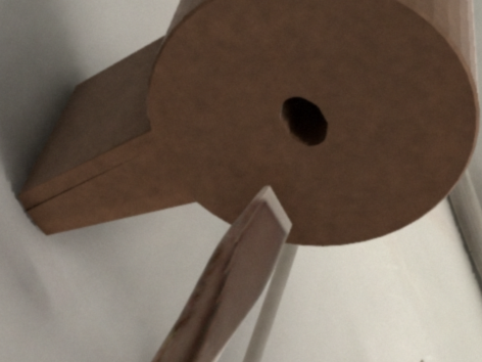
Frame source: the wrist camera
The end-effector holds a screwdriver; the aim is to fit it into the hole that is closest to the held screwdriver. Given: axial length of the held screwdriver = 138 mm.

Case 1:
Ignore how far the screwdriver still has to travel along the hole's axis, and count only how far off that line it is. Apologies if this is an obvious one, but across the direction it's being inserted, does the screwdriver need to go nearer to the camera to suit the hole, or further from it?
further

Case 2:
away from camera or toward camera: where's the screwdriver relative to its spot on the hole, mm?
toward camera, 5.8 mm

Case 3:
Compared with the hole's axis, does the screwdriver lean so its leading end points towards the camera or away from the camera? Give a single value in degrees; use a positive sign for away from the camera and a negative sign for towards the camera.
-8

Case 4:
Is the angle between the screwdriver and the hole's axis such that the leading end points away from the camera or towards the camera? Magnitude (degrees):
8 degrees towards

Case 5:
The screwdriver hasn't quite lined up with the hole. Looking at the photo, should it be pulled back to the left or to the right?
It should be pulled back to the right.

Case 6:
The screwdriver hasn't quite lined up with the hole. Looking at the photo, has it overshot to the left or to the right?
It has overshot to the left.

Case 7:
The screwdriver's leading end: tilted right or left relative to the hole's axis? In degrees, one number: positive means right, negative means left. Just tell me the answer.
14

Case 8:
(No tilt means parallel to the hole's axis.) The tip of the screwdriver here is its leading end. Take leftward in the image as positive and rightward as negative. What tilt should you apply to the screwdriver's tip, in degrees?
14°

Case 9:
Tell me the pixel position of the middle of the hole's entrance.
(303, 121)

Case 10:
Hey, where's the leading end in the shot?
(278, 205)

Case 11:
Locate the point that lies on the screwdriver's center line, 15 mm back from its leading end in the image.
(223, 295)

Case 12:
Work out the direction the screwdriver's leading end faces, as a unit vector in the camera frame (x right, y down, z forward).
[0.54, -0.58, 0.61]

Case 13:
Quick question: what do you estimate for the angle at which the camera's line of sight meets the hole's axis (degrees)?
32

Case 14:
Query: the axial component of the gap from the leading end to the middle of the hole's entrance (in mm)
27.4

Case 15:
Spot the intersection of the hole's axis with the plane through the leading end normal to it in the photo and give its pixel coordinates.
(280, 246)

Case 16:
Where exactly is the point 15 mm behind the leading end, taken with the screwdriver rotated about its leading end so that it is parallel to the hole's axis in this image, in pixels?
(261, 292)

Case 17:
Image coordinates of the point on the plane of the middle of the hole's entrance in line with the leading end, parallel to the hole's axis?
(302, 84)
